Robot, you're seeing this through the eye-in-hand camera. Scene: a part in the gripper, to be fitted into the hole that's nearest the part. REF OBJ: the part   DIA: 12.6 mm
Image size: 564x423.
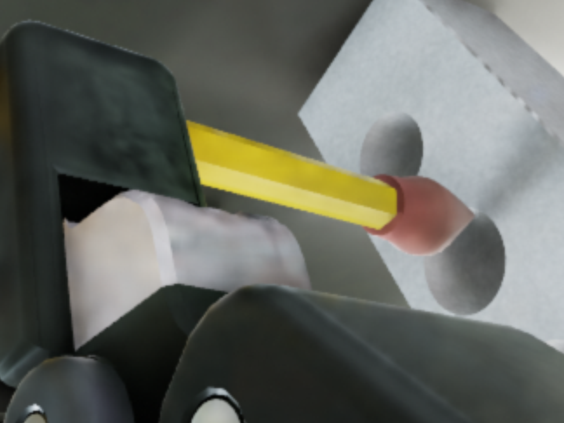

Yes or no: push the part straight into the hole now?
No. Tilt the part's tail end 9° farther from the camera, pivoting on its leading end. Shift the part 5.2 mm down in the image. Then slide it straight in.
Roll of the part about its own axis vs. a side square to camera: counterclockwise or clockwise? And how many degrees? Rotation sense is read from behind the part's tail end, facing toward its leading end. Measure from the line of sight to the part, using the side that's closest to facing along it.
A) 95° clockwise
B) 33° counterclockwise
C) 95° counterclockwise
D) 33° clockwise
D
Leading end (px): (459, 227)
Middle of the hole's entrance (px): (462, 260)
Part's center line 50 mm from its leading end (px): (244, 166)
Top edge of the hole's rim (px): (471, 207)
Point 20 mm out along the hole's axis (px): (374, 240)
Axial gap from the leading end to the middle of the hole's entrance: 2.2 mm
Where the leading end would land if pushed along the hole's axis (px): (468, 229)
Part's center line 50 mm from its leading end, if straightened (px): (212, 164)
